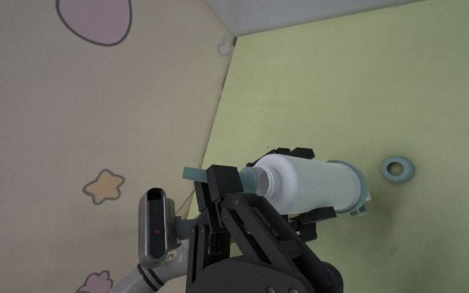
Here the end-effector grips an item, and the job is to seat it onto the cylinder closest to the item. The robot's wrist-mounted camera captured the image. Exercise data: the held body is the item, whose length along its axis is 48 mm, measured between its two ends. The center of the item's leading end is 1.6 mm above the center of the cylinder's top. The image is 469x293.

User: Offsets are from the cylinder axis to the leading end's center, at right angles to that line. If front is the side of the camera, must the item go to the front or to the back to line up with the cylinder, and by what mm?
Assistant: To the front, 7.4 mm.
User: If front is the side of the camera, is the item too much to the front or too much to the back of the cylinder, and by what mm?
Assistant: Too much to the back, 7.4 mm.
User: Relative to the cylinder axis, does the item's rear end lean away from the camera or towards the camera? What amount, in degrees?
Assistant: 3 degrees away
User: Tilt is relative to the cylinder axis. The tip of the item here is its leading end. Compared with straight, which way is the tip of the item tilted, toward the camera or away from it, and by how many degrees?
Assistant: Toward the camera, 3°
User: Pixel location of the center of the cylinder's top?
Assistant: [256, 182]
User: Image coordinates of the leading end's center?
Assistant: [246, 182]
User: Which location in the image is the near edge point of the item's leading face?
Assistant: [258, 183]
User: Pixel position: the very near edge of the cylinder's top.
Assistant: [270, 183]
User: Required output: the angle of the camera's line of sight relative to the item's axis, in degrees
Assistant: 50
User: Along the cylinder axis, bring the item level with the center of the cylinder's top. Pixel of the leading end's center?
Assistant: [248, 182]
